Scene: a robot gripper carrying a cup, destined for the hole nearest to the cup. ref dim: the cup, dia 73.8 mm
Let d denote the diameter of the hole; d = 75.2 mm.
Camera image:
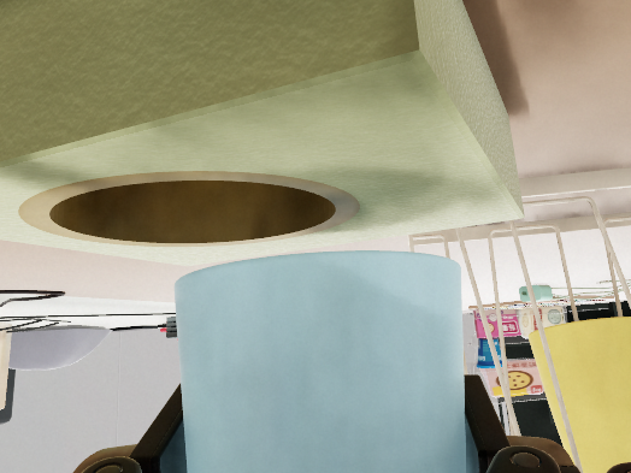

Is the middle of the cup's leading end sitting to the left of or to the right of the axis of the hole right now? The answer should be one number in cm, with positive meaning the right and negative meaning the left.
3.11

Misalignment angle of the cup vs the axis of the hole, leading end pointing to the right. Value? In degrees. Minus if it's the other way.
1

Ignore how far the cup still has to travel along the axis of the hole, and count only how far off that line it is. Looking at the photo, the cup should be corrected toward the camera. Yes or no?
No

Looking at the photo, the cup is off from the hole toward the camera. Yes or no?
Yes

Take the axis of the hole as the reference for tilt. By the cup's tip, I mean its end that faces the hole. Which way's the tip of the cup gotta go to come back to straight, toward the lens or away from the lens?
Toward

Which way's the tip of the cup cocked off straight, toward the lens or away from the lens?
Away
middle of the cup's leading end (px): (319, 279)
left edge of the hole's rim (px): (56, 224)
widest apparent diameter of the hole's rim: 285 px
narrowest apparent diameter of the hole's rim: 63 px
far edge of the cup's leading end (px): (308, 297)
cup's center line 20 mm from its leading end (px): (323, 358)
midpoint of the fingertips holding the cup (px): (331, 402)
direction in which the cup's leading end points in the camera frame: [-0.07, -0.95, 0.31]
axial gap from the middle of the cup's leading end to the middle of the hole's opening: 1.92 cm
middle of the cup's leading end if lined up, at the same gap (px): (200, 288)
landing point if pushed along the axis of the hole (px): (314, 208)
